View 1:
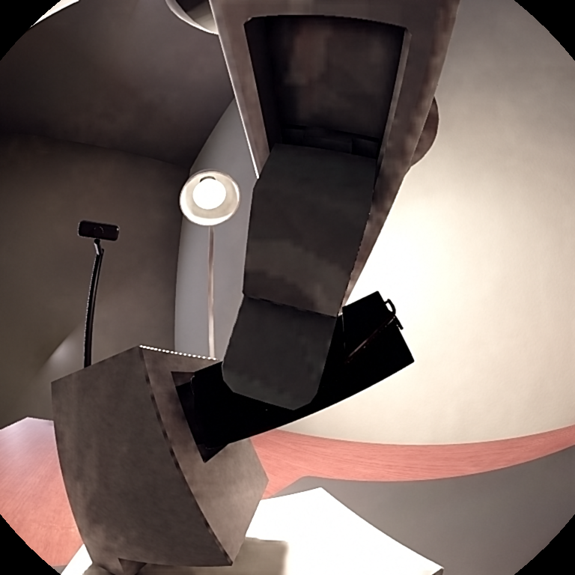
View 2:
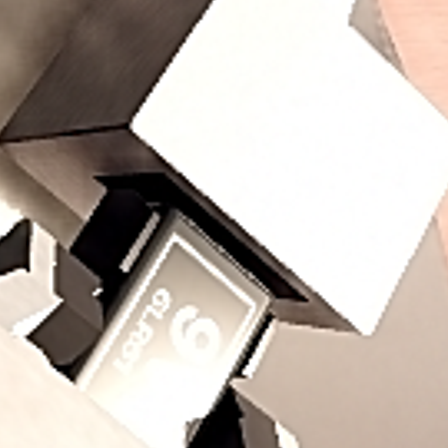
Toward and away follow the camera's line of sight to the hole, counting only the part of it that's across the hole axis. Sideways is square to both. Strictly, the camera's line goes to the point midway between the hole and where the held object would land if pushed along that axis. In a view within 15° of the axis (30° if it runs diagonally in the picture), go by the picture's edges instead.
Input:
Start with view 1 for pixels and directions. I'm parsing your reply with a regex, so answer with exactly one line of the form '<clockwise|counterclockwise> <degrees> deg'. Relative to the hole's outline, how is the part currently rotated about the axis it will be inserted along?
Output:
clockwise 2 deg
